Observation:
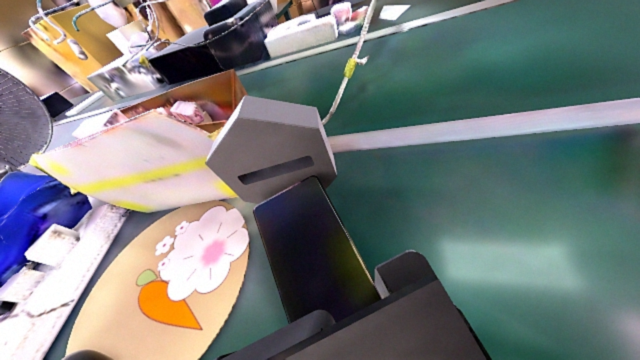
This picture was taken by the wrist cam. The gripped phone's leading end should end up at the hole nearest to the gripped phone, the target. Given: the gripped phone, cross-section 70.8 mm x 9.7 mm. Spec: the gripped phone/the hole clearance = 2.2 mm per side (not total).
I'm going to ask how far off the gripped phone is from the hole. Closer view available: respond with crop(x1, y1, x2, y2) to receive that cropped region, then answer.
crop(150, 100, 390, 340)
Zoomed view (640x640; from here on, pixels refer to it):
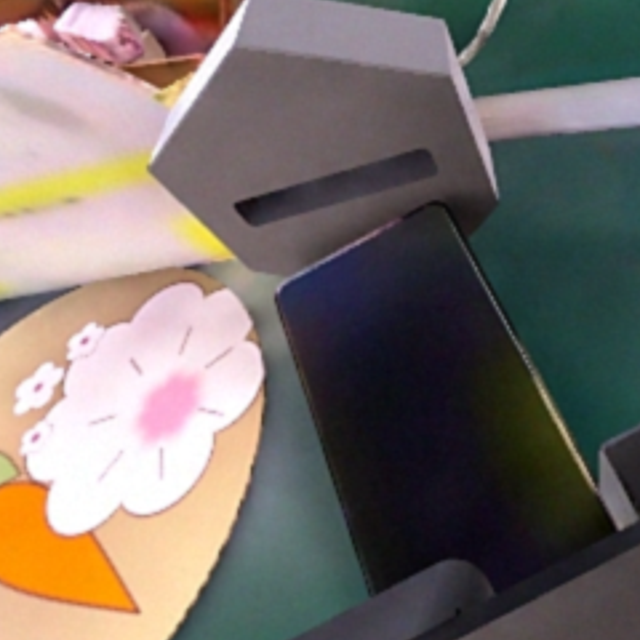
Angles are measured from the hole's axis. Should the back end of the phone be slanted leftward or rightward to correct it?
It should be slanted leftward.
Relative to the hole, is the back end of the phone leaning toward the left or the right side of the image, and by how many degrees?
Toward the right side, 22 degrees
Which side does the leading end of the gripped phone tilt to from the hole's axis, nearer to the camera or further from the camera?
Nearer
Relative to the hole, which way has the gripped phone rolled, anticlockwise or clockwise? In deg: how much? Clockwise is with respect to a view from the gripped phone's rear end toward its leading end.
0 degrees
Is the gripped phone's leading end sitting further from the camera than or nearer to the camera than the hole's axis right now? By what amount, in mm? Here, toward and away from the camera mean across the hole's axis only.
16.0 mm further
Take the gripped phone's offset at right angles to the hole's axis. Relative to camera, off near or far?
Far
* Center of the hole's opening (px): x=334, y=189
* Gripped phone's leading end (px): x=359, y=244
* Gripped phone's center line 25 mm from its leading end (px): x=384, y=302
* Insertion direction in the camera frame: [-0.08, -0.74, 0.67]
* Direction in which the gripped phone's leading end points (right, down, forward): [-0.42, -0.78, 0.47]
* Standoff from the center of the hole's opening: 11.7 mm
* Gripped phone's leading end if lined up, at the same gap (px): x=332, y=213
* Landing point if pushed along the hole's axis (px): x=360, y=220
